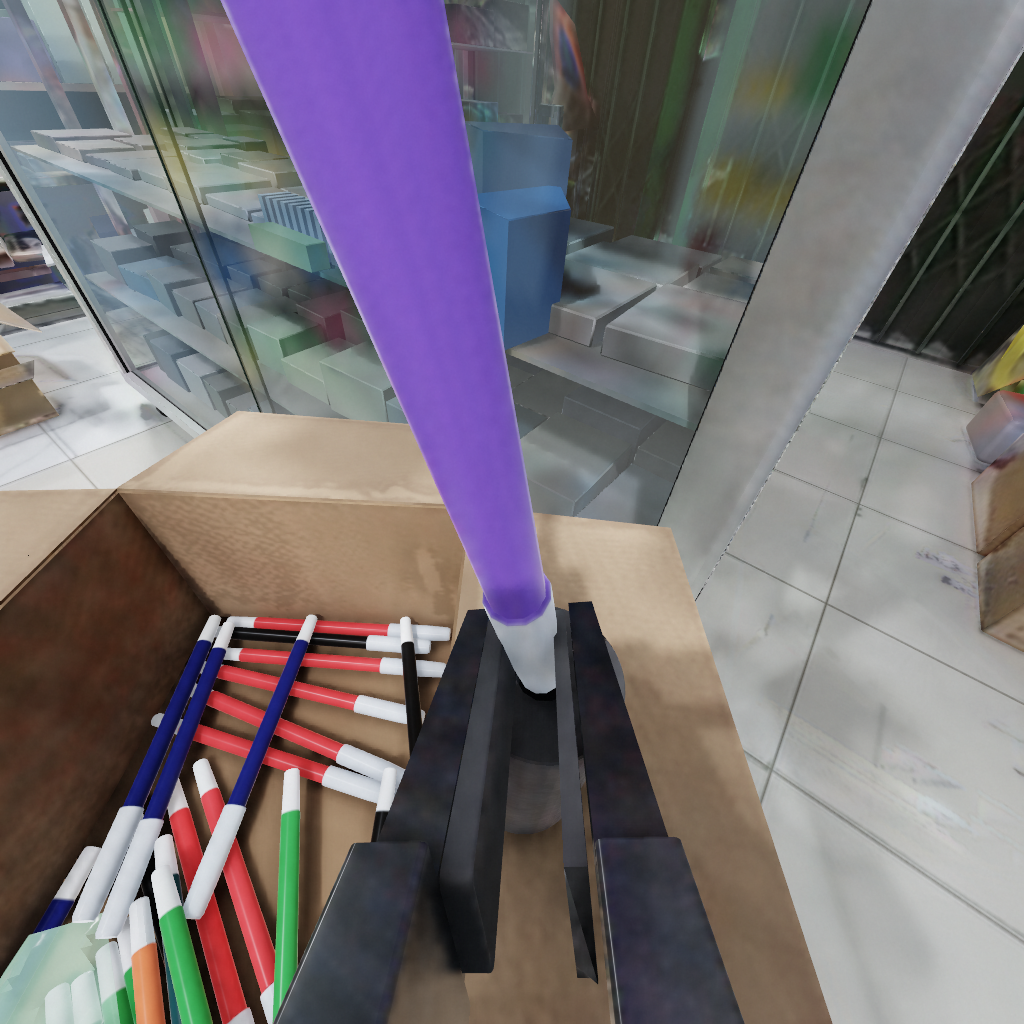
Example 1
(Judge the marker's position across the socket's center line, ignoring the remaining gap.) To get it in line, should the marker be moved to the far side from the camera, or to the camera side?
To the far side from the camera, 1 mm.
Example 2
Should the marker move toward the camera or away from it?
away
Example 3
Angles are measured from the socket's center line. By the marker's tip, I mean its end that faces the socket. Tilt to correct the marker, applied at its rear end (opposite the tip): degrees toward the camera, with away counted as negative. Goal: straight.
-13°
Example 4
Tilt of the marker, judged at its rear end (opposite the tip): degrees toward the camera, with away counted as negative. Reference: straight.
13°
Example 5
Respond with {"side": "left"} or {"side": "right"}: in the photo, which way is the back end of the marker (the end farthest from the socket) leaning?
{"side": "left"}
